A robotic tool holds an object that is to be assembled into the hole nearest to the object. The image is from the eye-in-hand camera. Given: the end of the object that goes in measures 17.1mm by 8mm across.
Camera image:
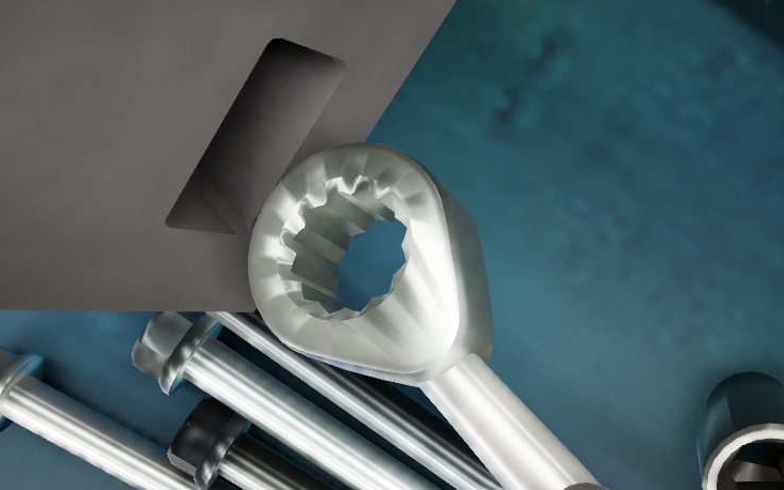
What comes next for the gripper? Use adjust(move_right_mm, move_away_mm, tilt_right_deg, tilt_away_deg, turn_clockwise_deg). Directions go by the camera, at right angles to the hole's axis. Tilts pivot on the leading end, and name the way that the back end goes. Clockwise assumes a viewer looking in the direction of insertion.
adjust(-0.1, -0.1, 0, 0, -16)
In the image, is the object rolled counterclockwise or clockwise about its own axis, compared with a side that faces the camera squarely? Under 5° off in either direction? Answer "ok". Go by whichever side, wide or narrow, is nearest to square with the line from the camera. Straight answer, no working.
Counterclockwise
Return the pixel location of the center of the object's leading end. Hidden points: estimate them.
(304, 193)
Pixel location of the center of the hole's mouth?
(257, 144)
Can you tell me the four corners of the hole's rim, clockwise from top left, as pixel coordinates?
(272, 34), (351, 63), (244, 235), (161, 226)
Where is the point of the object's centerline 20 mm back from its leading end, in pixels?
(458, 361)
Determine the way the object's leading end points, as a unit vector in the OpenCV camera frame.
[-0.63, -0.67, 0.39]
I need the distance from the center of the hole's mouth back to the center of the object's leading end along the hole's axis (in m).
0.0068
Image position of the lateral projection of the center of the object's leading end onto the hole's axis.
(303, 194)
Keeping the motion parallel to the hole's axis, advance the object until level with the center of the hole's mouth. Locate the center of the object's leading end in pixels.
(258, 144)
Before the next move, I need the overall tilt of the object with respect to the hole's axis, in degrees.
0
